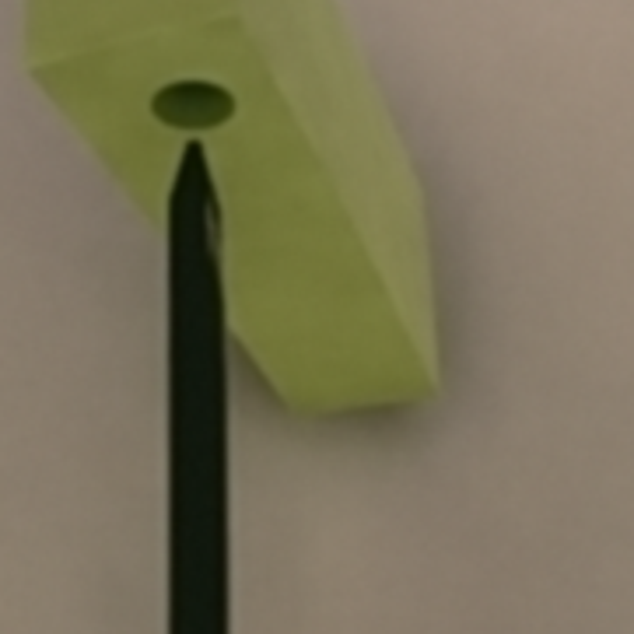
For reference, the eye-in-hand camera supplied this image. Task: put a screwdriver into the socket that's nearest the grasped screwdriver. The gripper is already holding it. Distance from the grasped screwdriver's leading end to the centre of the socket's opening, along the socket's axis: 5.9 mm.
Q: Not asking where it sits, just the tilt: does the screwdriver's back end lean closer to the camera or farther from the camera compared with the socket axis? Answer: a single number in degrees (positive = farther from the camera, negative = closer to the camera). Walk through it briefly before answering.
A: If it were straight, the screwdriver would be seen about 51° from end-on
It's seen about 54° from end-on
Its back end leans 54 - 51 = 3° farther from the camera, so its leading end points closer to the camera
Answer: 3

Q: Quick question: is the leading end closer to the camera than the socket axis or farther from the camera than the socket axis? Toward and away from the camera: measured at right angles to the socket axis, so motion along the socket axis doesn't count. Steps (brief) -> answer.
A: Leading end at (194, 143), socket at (193, 105)
Gap along the axis ≈ 5.9 mm
Pushed straight in, it lands at (193, 92)
Its miss has a component of 13.5 px closer to the camera
Scale that way ≈ 7.14 px/mm
Offset = 13.5 / 7.14 = 1.9 mm
Answer: Closer

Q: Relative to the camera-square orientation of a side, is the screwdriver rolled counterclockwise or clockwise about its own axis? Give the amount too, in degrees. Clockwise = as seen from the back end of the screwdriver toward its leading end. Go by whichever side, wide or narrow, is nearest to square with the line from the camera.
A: 20° counterclockwise
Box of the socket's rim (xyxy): [150, 80, 236, 130]
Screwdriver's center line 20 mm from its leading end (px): (196, 345)
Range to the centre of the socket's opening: 12.8 cm
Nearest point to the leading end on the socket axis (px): (194, 156)
